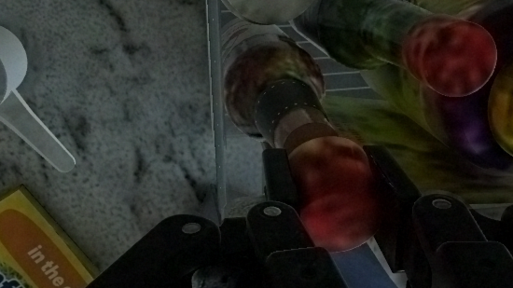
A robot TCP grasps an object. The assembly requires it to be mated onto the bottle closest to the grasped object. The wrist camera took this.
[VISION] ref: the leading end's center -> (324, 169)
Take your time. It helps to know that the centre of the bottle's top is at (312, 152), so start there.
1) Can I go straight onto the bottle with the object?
No. Tilt the object's tail end 3° to the right and 20° toward the top of the picture, pivoting on its leading end. Shift the object 2 mm to the right and 4 mm toward the bottom of the picture. Then push it straight on.
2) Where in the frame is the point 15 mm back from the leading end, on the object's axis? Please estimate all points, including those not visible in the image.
(334, 206)
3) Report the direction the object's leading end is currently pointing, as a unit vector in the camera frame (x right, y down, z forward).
[-0.07, -0.62, 0.78]
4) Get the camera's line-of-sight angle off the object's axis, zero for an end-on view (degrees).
44
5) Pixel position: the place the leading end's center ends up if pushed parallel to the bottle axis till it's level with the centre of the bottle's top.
(306, 141)
